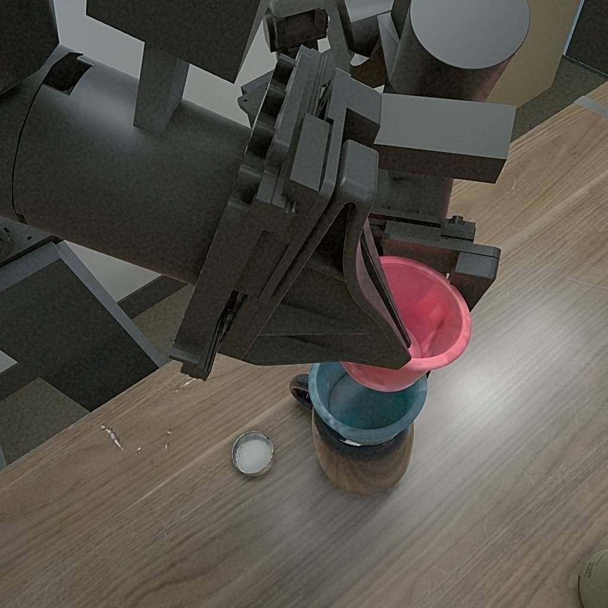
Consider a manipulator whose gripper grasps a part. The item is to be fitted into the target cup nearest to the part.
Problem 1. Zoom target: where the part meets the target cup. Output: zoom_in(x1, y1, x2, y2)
zoom_in(280, 260, 490, 470)
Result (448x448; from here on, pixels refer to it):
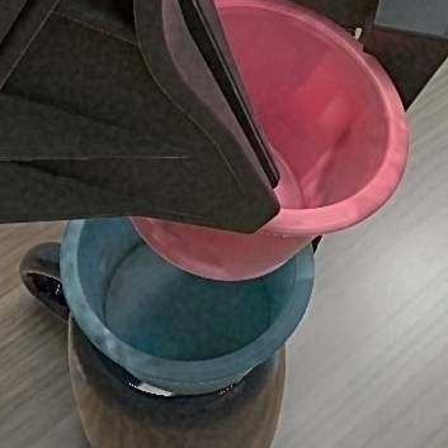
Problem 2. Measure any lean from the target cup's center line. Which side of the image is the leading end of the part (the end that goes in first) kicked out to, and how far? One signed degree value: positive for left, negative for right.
16°
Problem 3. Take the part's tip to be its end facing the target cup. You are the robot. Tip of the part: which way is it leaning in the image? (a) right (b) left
b
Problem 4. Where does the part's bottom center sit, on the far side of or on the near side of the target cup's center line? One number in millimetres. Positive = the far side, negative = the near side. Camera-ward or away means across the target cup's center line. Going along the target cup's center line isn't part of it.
5.2
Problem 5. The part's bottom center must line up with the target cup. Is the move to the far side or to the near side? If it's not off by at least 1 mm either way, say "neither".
near side
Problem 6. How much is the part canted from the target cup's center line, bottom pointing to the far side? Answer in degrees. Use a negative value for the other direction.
-5
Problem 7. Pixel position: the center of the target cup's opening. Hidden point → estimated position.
(184, 255)
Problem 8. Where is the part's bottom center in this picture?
(213, 194)
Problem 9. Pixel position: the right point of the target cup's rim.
(295, 258)
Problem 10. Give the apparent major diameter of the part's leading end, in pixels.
195
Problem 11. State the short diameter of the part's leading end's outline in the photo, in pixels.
156
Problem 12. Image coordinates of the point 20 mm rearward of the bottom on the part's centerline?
(235, 156)
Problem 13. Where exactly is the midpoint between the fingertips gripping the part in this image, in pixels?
(267, 202)
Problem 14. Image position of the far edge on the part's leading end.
(210, 116)
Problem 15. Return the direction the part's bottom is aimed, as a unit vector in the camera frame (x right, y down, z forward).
[-0.17, 0.58, 0.80]
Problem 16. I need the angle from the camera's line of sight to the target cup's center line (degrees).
23
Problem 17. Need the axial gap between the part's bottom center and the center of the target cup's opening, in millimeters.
30.9
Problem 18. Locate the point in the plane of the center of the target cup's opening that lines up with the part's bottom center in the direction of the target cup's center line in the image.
(211, 240)
